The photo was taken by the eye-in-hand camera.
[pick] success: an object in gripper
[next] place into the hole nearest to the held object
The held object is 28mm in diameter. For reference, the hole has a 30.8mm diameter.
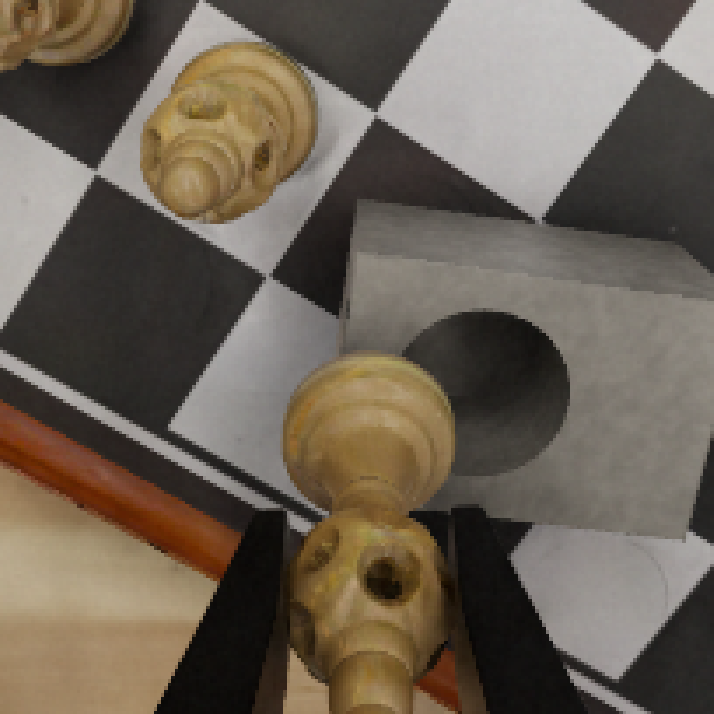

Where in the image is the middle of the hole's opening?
(480, 395)
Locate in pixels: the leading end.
(369, 420)
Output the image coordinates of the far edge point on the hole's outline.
(489, 476)
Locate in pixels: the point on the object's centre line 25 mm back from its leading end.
(367, 514)
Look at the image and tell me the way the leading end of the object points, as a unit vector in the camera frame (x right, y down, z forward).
[-0.02, -0.33, 0.95]
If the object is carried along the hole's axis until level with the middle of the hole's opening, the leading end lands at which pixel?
(369, 410)
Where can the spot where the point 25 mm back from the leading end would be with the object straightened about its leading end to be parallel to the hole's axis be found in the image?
(369, 502)
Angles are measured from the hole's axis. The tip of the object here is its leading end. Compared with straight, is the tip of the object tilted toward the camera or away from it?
The tip is tilted 5° toward the camera.
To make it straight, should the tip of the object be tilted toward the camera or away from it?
The tip should be tilted 5° away from the camera.
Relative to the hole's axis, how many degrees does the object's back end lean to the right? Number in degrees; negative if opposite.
-1
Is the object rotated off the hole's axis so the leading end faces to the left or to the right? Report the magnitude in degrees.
1° right
